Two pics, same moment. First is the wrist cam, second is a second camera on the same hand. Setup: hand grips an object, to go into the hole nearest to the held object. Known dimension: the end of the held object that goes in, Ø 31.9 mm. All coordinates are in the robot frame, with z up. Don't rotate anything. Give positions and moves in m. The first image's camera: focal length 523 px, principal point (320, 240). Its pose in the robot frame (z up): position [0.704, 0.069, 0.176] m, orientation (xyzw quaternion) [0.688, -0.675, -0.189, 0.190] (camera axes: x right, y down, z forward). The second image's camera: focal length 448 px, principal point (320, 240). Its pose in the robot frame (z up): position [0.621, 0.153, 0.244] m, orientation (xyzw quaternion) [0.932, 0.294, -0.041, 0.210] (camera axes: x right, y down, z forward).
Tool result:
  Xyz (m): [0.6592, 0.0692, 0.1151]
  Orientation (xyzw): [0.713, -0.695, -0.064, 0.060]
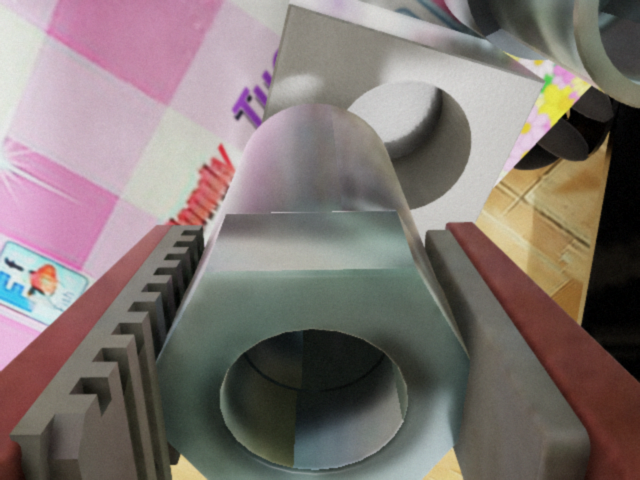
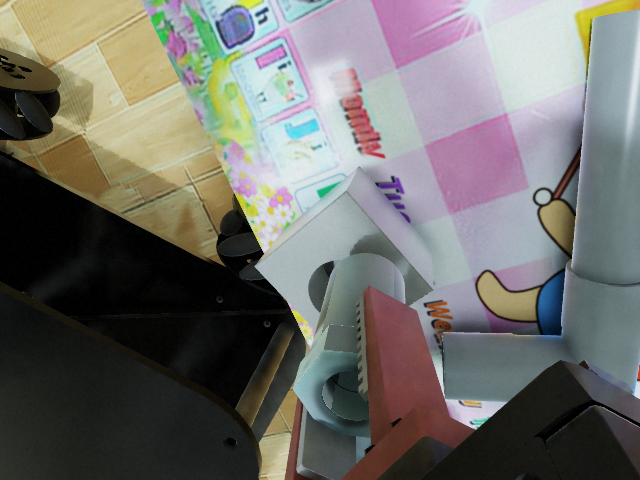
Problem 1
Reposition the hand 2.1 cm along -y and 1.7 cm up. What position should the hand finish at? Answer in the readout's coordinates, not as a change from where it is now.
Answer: [0.6592, 0.0482, 0.1321]

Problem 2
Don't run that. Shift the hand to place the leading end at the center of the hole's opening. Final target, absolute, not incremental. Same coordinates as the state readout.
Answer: [0.6569, 0.0477, 0.0912]
